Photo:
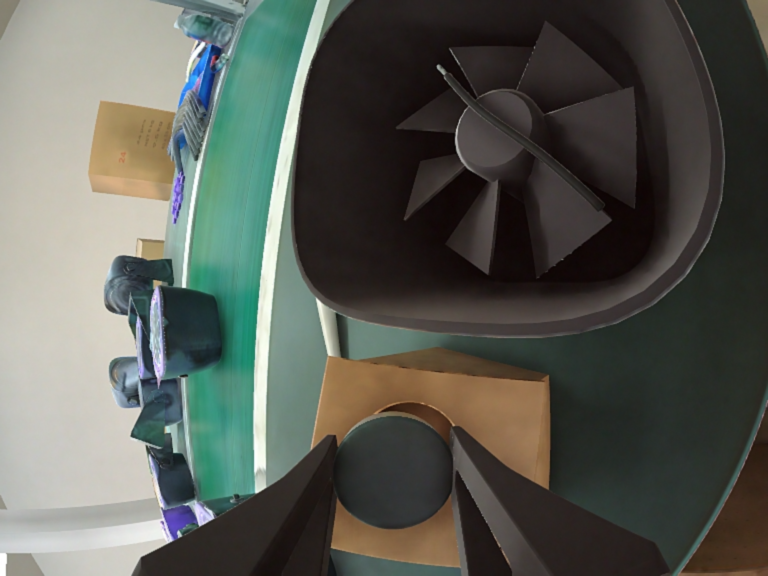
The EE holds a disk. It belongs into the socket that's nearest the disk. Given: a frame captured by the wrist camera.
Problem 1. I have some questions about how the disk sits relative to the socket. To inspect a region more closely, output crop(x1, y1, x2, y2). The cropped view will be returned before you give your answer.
crop(280, 300, 550, 570)
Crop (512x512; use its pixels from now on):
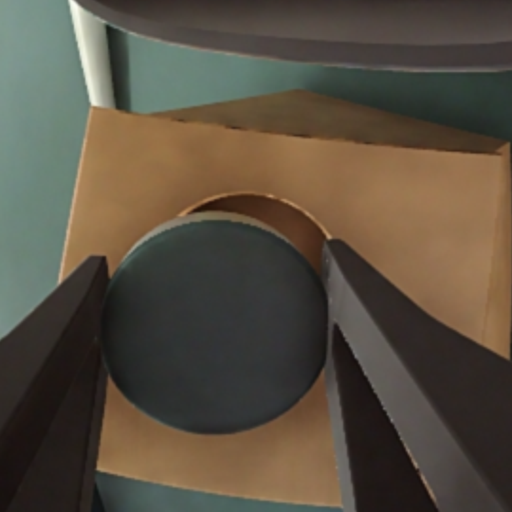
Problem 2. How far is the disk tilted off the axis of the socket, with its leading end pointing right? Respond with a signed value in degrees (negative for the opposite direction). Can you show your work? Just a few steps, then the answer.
Leading end at (213, 311)
10 mm back along its center line: (214, 325)
If it were straight, that would be at (209, 318)
The difference has a component of 5.5 px right
At about 5.94 px/mm, that's 5.5 / 5.94 = 0.9 mm
Its tail end leans asin(0.9 / 10) = 5° that way, so its leading end points left
=> -5
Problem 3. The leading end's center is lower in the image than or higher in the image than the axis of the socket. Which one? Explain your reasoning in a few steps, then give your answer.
Leading end at (213, 311), socket at (243, 292)
Gap along the axis ≈ 7.5 mm
Pushed straight in, it lands at (216, 306)
Its miss has a component of 14.3 px toward the bottom of the picture
Scale that way ≈ 4.92 px/mm
Offset = 14.3 / 4.92 = 2.9 mm
=> lower
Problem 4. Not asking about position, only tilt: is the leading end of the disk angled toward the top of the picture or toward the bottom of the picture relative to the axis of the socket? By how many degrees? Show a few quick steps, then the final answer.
Leading end at (213, 311)
10 mm back along its center line: (214, 325)
If it were straight, that would be at (209, 318)
The difference has a component of 7.0 px toward the bottom of the picture
At about 5.61 px/mm, that's 7.0 / 5.61 = 1.2 mm
Its tail end leans asin(1.2 / 10) = 7° that way, so its leading end points toward the top of the picture
=> 7° up
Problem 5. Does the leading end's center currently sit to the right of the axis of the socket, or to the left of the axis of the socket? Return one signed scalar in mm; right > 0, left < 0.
-5.2
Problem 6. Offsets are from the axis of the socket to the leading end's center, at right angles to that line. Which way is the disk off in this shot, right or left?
It's off to the left.
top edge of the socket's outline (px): (242, 191)
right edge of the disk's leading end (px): (317, 306)
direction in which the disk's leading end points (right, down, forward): [0.01, 0.25, 0.97]
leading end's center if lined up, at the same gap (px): (242, 296)
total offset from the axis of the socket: 5.9 mm
